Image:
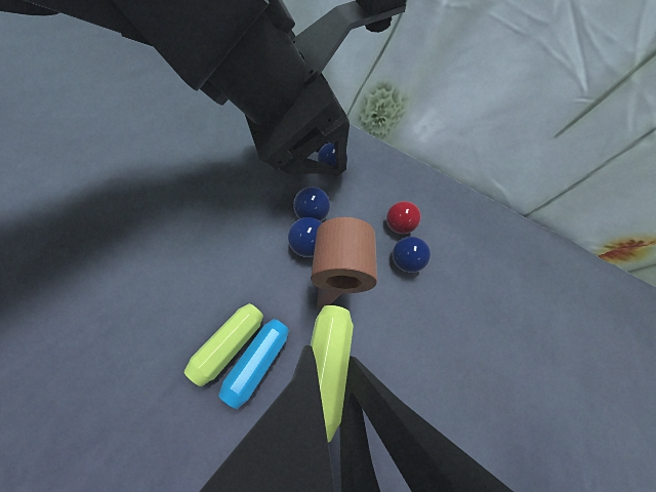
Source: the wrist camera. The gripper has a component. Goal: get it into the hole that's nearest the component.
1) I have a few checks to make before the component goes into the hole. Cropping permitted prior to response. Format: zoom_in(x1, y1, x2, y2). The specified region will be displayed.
zoom_in(240, 220, 410, 390)
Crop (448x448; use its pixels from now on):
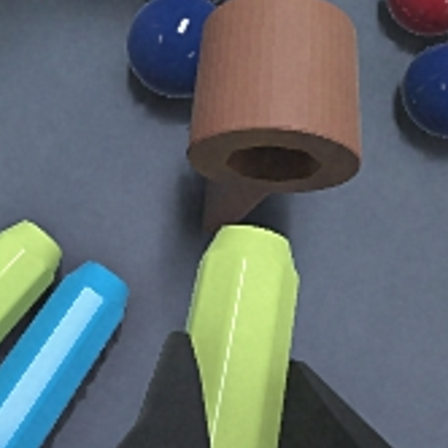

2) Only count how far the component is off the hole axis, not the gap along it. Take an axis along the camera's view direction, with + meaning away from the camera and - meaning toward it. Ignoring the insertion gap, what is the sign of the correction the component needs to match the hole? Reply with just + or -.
+

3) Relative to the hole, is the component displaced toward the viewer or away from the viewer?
Toward the viewer

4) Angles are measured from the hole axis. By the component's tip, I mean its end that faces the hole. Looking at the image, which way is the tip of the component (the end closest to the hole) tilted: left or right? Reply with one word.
right

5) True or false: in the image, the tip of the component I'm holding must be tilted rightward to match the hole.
False

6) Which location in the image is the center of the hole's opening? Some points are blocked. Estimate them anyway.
(273,164)

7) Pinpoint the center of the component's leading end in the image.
(254,235)

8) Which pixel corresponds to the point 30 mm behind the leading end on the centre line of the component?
(224,410)

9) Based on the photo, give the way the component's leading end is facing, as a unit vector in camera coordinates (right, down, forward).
[0.19, -0.84, 0.50]

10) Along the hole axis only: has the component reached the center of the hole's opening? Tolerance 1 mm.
No

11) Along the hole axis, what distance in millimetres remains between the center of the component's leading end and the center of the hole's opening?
16.0 mm

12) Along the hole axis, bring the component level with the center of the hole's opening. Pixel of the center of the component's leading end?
(258,159)
